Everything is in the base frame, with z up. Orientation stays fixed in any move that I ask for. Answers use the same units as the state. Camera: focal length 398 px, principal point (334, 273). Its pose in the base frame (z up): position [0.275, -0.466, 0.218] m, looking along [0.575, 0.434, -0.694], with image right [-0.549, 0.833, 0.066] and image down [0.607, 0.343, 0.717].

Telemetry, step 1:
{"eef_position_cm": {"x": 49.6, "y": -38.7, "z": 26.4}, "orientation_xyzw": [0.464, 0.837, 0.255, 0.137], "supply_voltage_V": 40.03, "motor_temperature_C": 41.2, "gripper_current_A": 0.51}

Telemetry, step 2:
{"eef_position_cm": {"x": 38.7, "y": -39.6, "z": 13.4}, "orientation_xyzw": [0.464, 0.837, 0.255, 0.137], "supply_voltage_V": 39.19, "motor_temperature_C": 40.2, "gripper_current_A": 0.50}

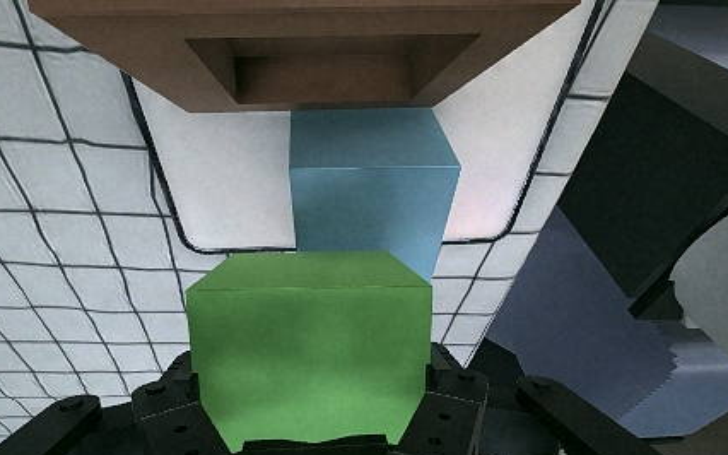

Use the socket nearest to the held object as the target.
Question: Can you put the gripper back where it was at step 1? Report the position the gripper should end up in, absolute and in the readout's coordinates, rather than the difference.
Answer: {"x": 49.6, "y": -38.7, "z": 26.4}
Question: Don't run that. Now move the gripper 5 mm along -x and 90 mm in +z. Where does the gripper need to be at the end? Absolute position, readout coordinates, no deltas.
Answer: {"x": 38.2, "y": -39.6, "z": 22.4}
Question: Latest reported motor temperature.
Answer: 40.2 C
